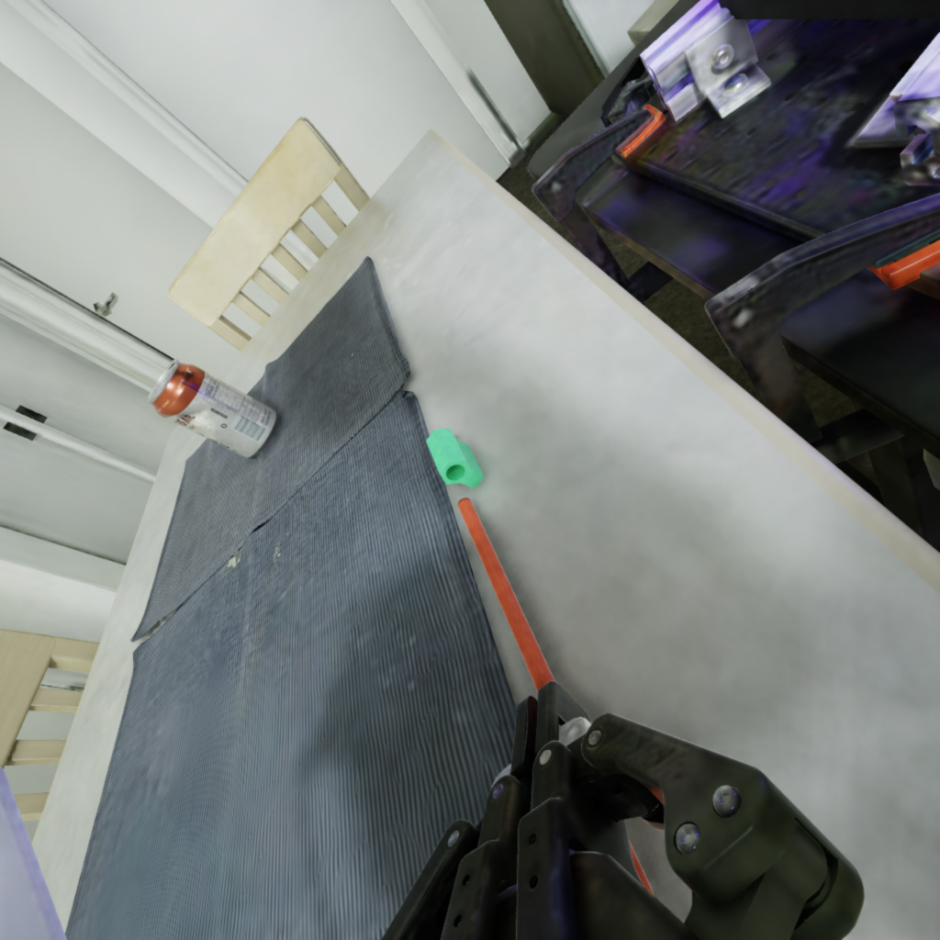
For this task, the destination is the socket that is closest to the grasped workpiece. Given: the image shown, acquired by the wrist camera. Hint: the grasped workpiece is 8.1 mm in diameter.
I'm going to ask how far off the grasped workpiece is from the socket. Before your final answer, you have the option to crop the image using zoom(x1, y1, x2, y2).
zoom(400, 440, 500, 540)
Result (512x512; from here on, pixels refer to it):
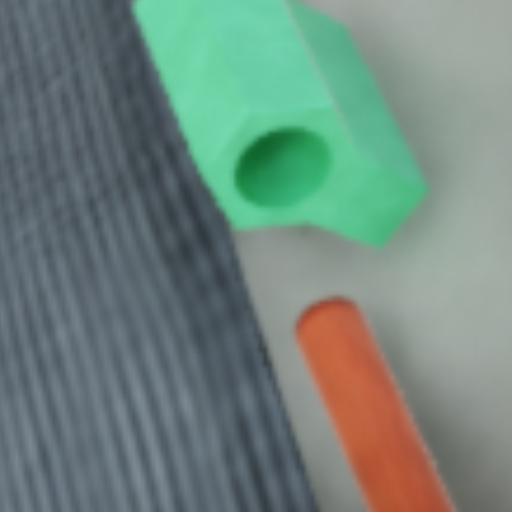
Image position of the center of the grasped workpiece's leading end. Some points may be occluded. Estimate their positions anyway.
[327, 322]
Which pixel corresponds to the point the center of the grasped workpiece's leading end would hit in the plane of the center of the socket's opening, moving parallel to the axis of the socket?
[278, 208]
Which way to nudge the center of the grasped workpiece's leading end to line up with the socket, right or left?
right
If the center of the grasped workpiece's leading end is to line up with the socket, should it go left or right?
right
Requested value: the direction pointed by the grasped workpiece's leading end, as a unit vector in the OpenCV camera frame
[-0.30, -0.60, 0.74]
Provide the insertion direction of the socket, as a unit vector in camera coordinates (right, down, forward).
[-0.29, -0.60, 0.75]
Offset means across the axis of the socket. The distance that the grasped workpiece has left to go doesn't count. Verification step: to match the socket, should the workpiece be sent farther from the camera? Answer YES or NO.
NO
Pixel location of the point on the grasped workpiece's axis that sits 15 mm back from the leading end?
[368, 413]
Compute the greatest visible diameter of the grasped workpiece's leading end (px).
73
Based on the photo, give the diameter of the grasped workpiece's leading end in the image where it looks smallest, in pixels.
51
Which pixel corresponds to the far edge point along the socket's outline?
[298, 203]
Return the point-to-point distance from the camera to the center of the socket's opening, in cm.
29.5 cm
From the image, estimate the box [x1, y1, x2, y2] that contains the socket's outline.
[234, 127, 331, 208]
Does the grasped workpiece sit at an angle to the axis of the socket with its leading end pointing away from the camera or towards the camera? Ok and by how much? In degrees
0°
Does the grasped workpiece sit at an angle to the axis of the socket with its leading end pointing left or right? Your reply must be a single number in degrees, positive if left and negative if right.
0
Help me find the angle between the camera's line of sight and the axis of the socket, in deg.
41
